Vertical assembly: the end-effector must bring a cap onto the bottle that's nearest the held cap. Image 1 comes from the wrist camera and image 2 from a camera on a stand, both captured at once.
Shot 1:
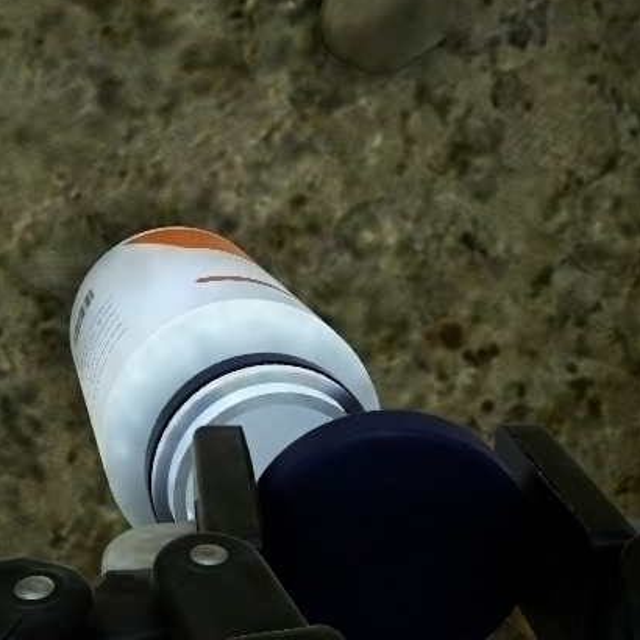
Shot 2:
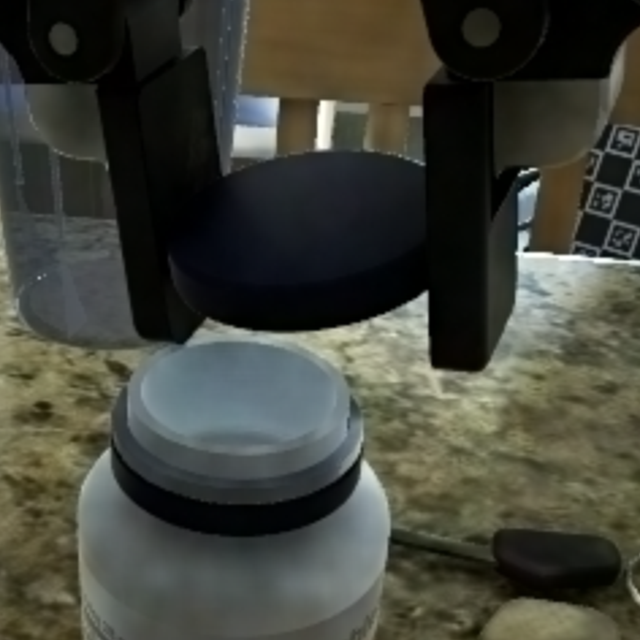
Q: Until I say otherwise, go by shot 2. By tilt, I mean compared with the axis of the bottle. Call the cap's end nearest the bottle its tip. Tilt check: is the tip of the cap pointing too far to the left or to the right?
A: right
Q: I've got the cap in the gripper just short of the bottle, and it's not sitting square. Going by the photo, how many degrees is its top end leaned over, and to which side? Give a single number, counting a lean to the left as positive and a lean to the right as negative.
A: 11°
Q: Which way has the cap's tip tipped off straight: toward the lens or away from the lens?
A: Away from the lens, by 5°.
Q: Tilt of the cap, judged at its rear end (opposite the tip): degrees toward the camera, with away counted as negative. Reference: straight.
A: 5°
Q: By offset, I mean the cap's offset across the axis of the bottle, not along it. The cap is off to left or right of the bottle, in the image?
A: Right
